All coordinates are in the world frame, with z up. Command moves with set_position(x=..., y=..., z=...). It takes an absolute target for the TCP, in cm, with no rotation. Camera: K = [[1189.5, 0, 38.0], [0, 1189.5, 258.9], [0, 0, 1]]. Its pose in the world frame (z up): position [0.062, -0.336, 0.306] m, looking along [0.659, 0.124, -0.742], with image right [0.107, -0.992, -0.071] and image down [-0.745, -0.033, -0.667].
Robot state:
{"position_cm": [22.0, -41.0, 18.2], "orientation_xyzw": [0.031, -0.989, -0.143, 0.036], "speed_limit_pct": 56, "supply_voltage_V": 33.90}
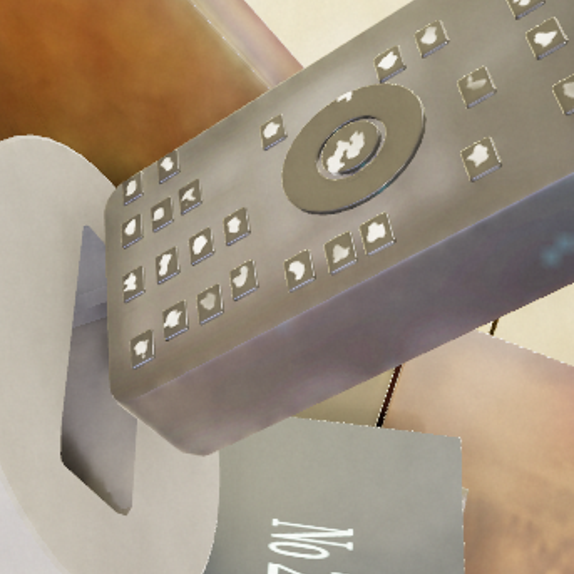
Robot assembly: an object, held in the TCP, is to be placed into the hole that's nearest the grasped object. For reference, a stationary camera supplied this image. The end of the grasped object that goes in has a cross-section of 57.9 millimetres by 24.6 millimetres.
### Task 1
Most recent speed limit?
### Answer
56%
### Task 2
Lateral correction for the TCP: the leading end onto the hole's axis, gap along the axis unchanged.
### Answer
set_position(x=21.7, y=-41.3, z=17.8)
